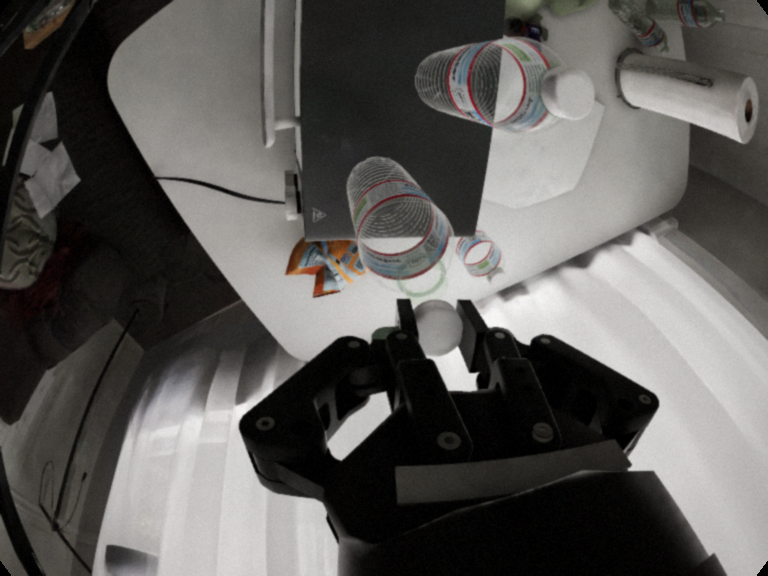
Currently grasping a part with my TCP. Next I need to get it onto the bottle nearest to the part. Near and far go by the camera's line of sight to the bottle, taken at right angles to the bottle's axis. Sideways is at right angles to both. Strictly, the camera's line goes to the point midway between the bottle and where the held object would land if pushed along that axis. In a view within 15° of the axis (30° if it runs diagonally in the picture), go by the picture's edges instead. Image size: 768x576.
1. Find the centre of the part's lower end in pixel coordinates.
(433, 324)

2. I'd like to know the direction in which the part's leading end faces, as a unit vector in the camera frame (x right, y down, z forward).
[-0.03, -0.28, 0.96]

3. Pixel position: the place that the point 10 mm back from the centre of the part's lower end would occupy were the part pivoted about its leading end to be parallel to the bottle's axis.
(439, 337)

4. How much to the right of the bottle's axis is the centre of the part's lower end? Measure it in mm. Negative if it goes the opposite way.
-4.2

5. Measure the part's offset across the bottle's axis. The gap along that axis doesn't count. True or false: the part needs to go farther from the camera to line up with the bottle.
False

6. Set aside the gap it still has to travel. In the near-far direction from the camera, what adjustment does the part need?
Move it nearer the camera.

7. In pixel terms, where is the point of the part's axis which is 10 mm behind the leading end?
(437, 332)

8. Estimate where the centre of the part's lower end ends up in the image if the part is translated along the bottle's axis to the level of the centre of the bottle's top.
(421, 295)

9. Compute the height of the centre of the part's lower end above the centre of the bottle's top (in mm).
25.6 mm

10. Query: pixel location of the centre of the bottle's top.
(421, 276)

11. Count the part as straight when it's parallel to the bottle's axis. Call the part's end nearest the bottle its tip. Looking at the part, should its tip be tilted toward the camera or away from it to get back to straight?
toward

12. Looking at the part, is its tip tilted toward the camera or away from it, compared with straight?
away
